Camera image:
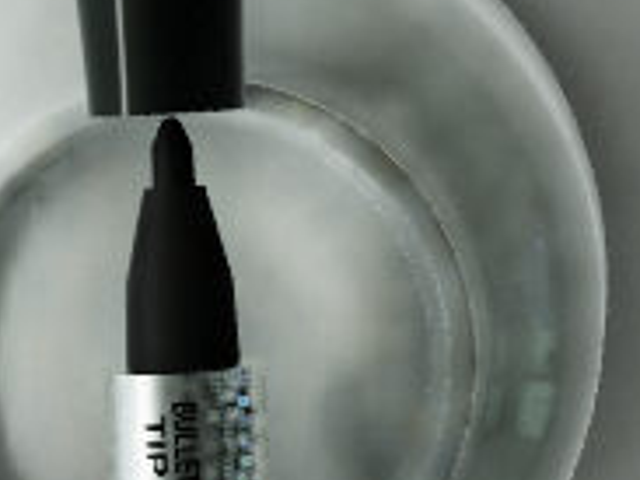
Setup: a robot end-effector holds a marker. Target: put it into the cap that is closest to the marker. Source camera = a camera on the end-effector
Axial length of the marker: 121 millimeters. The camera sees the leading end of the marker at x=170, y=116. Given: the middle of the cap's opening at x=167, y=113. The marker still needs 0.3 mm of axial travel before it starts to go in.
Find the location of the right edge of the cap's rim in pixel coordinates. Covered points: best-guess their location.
x=235, y=110
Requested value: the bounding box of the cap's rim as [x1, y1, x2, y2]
[98, 110, 235, 117]
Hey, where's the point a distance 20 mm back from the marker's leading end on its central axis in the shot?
x=181, y=325
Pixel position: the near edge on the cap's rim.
x=166, y=113
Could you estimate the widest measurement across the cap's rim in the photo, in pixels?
137
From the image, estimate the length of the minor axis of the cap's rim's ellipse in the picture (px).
1
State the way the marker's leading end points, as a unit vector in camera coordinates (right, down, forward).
[-0.06, -1.00, 0.03]
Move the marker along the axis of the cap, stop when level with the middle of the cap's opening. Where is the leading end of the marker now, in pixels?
x=170, y=113
